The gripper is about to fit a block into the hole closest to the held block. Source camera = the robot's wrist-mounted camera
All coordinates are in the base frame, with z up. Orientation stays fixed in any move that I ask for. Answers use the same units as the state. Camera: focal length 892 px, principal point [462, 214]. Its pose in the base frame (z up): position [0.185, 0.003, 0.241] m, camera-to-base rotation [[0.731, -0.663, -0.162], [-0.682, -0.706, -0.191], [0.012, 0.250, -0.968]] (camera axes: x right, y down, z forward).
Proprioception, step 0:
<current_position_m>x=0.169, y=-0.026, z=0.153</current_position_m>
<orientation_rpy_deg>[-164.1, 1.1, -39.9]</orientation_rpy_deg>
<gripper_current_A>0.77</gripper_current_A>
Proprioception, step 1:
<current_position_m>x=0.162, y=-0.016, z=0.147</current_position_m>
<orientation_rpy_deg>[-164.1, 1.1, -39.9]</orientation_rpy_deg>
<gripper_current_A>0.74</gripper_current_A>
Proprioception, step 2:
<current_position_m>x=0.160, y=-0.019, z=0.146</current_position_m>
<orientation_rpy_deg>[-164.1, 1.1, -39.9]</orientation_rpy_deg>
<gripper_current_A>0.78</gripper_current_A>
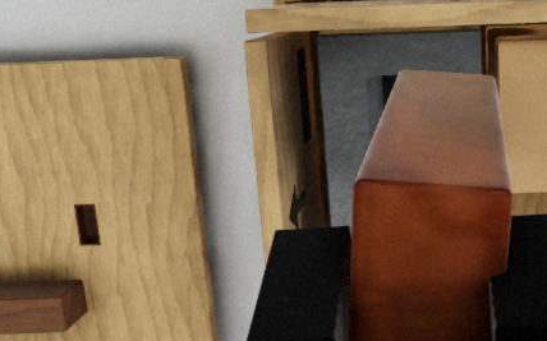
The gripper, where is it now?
x=0.160, y=-0.019, z=0.146
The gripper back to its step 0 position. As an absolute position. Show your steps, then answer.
Now at x=0.160, y=-0.019, z=0.146
Move by x=0.009, y=-0.007, z=0.007
x: 0.160 + 0.009 = 0.169
y: -0.019 - 0.007 = -0.026
z: 0.146 + 0.007 = 0.153
=> x=0.169, y=-0.026, z=0.153
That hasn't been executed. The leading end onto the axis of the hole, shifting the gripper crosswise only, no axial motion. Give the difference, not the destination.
x=-0.007, y=0.001, z=0.000
